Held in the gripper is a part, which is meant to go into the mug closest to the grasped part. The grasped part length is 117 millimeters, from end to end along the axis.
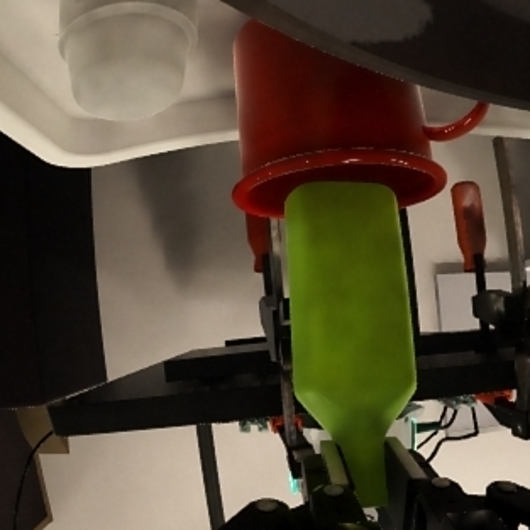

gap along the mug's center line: 5 mm

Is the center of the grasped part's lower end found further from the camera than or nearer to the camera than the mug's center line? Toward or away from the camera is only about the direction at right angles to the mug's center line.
nearer

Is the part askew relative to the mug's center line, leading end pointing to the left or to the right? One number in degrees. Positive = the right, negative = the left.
1
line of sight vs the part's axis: 59 degrees
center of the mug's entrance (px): (340, 195)
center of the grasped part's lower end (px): (340, 200)

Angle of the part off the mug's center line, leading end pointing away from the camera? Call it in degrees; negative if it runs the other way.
16
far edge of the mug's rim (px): (342, 216)
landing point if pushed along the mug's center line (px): (338, 188)
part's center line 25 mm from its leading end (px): (345, 256)
